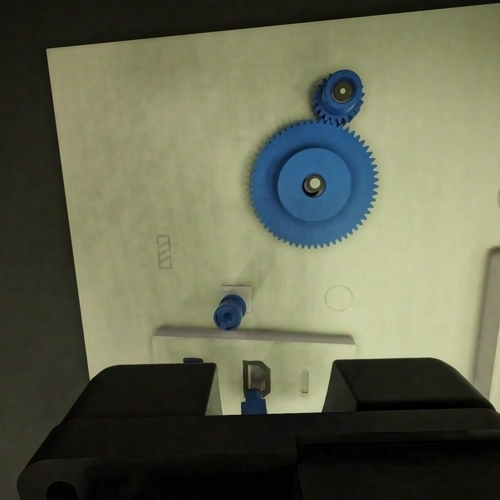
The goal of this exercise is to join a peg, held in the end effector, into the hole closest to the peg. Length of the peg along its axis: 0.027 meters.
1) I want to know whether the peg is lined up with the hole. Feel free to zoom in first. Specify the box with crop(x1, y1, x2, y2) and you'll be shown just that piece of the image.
crop(200, 330, 300, 430)
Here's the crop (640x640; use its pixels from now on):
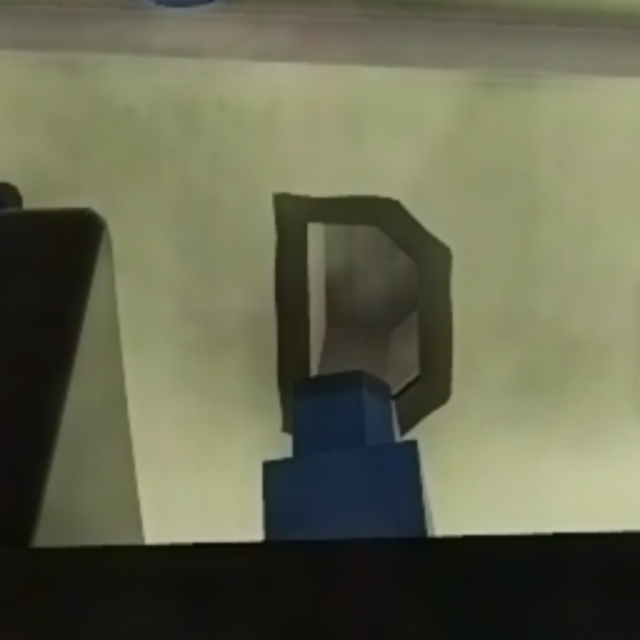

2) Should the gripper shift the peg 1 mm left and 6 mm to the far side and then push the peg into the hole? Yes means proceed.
No. That move goes the wrong way. Tilt the peg's tail end 10 degrees left and 6 degrees to the near side, pivoting on its leading end. Move the peg 1 mm left and 6 mm to the near side. Then guide it straight in.

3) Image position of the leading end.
[355, 449]

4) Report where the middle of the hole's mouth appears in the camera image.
[363, 320]

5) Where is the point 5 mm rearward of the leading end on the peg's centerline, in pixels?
[357, 498]

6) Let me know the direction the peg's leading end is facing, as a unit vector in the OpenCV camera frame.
[-0.03, -0.29, 0.96]

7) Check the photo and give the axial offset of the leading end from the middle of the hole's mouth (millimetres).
9 mm
